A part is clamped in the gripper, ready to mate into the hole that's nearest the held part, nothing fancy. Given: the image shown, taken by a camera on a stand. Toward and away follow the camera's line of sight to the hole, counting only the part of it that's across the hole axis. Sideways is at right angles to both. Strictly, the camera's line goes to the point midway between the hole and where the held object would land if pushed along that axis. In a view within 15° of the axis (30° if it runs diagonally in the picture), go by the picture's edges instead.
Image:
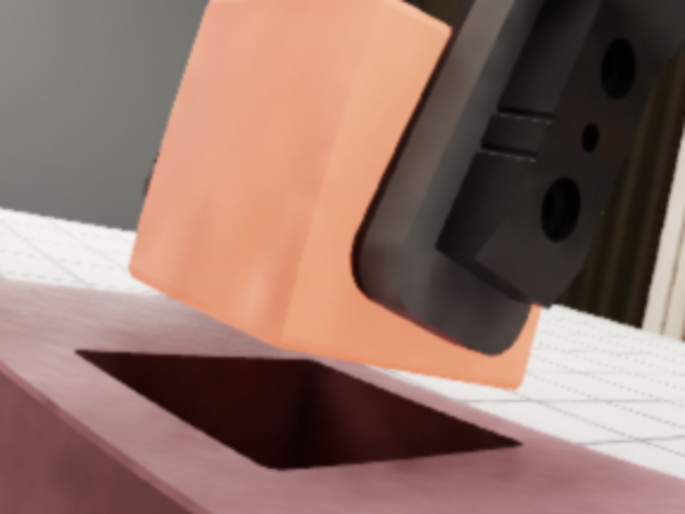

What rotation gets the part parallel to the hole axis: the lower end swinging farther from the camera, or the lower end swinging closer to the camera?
Farther

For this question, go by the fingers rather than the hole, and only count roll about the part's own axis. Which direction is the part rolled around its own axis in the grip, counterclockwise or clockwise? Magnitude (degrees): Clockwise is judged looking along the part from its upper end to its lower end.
6° clockwise

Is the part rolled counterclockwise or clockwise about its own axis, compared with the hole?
Clockwise

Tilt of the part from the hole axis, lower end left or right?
Left
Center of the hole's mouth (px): [295, 402]
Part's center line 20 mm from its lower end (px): [362, 169]
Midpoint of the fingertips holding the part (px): [326, 231]
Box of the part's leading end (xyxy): [121, 274, 526, 394]
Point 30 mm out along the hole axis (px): [344, 143]
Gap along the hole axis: 7.8 mm
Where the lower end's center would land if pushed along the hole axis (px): [306, 401]
